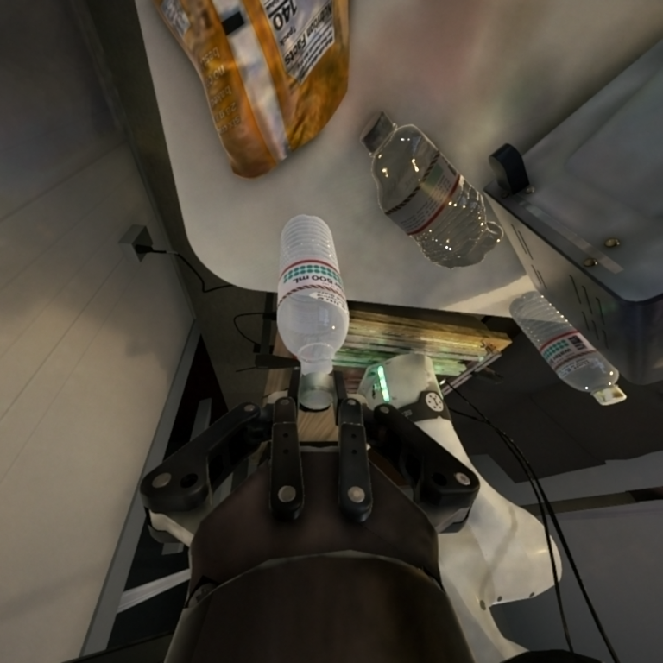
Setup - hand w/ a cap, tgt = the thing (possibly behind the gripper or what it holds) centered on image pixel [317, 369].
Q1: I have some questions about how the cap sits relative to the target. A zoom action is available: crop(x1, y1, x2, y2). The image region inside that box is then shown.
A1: crop(270, 330, 370, 430)
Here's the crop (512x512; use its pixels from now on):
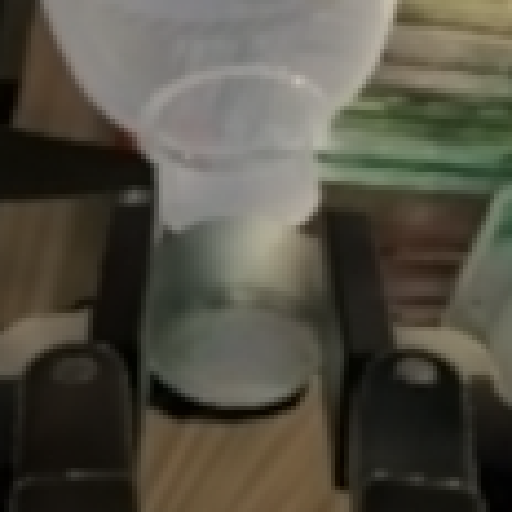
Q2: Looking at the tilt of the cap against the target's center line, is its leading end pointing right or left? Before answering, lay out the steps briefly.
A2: Leading end at (240, 277)
10 mm back along its center line: (238, 331)
If it were straight, that would be at (245, 339)
The difference has a component of 6.2 px left
At about 6.94 px/mm, that's 6.2 / 6.94 = 0.9 mm
Its rear end leans asin(0.9 / 10) = 5° that way, so its leading end points right
Final answer: right
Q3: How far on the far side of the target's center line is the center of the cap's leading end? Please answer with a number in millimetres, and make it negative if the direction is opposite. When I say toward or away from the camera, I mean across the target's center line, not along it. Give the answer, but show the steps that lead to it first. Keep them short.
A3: Leading end at (240, 277), target at (239, 203)
Gap along the axis ≈ 6.8 mm
Pushed straight on, it lands at (237, 236)
Its miss has a component of 33.1 px to the far side
Scale that way ≈ 3.34 px/mm
Offset = 33.1 / 3.34 = 9.9 mm
Final answer: 9.9
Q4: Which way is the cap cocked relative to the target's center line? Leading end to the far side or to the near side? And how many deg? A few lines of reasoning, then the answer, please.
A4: If it were straight, the cap would be seen about 63° from end-on
It's seen about 50° from end-on
Its rear end leans 63 - 50 = 13° to the near side, so its leading end points to the far side
Final answer: far side, 13°
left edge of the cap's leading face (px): (150, 279)
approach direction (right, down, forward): [-0.11, -0.77, 0.63]
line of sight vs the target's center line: 60°
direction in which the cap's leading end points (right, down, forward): [-0.02, -0.62, 0.79]
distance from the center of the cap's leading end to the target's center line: 10.0 mm
